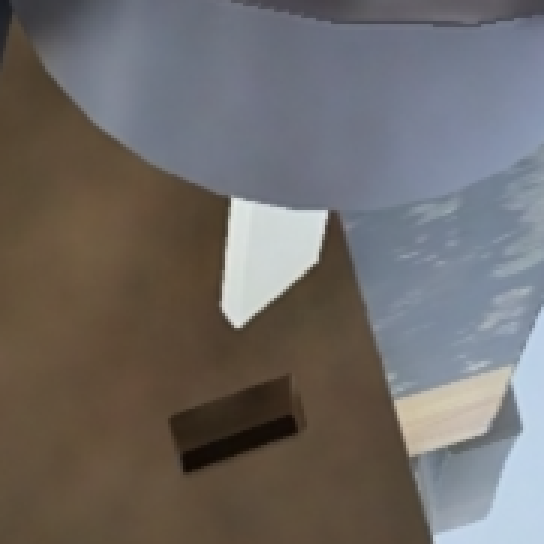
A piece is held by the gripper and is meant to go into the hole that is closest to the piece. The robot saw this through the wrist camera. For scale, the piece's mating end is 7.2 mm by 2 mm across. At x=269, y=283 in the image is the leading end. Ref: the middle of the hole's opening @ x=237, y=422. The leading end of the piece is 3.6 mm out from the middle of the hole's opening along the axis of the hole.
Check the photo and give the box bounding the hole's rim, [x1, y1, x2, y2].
[167, 371, 308, 476]
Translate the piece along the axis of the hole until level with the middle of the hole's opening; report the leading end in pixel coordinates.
x=270, y=295
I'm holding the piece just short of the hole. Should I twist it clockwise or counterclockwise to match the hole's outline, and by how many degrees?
Clockwise, 22 degrees.
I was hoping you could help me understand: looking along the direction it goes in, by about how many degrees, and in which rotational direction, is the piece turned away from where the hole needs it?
22° counterclockwise
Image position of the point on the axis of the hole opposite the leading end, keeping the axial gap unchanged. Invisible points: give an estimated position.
x=236, y=414
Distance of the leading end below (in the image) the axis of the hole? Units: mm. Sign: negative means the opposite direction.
-8.2
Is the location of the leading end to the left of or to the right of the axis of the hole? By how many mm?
right, 1.7 mm
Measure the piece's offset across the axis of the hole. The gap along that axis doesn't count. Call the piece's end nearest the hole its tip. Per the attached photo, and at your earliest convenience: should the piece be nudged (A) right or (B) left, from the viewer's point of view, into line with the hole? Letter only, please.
B
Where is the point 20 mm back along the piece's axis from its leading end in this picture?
x=285, y=185
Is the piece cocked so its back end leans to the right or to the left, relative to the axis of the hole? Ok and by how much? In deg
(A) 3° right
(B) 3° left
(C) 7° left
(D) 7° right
A
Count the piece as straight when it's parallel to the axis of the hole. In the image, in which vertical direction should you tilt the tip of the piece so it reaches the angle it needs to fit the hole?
Up
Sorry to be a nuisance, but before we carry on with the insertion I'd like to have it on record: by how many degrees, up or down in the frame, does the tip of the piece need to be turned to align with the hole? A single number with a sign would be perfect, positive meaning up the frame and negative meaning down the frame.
+4°
